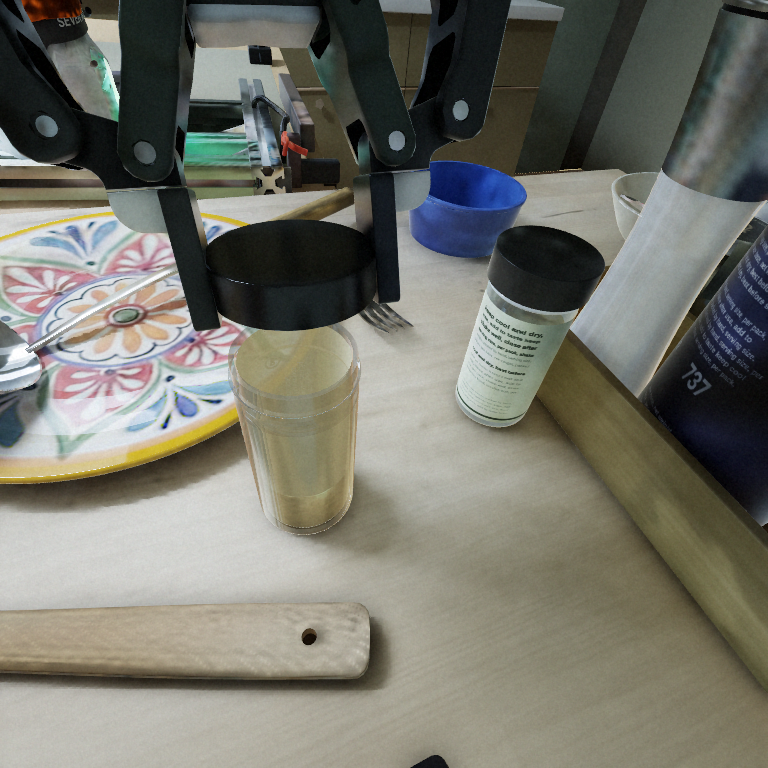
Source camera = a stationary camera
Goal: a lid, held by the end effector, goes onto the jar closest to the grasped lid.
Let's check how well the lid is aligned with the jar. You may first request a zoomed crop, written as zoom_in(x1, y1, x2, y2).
zoom_in(160, 180, 410, 430)
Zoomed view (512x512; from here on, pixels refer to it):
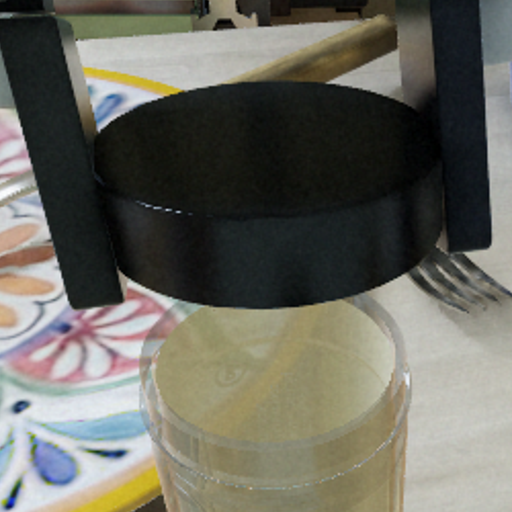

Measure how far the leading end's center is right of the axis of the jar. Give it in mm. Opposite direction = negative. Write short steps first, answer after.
Leading end at x=277, y=221, jar at x=275, y=352
Gap along the axis ≈ 26.4 mm
Pushed straight on, it lands at x=287, y=349
Its miss has a component of 11.5 px right
Scale that way ≈ 5.87 px/mm
Offset = 11.5 / 5.87 = 2.0 mm
Answer: 2.0

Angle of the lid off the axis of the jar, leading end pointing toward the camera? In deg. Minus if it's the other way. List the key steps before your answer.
If it were straight, the lid would be seen about 55° from end-on
It's seen about 63° from end-on
Its rear end leans 63 - 55 = 8° away from the camera, so its leading end points toward the camera
Answer: 8

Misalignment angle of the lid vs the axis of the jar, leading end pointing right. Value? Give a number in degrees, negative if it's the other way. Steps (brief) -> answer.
Leading end at x=277, y=221
10 mm back along its center line: x=270, y=158
If it were straight, that would be at x=272, y=163
The difference has a component of 2.0 px left
At about 7.02 px/mm, that's 2.0 / 7.02 = 0.3 mm
Its rear end leans asin(0.3 / 10) = 2° that way, so its leading end points right
Answer: 2

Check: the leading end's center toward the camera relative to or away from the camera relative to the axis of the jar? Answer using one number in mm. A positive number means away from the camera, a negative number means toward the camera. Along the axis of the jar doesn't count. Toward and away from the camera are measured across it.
0.8

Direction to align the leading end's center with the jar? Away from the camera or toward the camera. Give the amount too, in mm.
0.8 mm toward
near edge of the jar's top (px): x=283, y=452
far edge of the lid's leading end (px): x=271, y=154
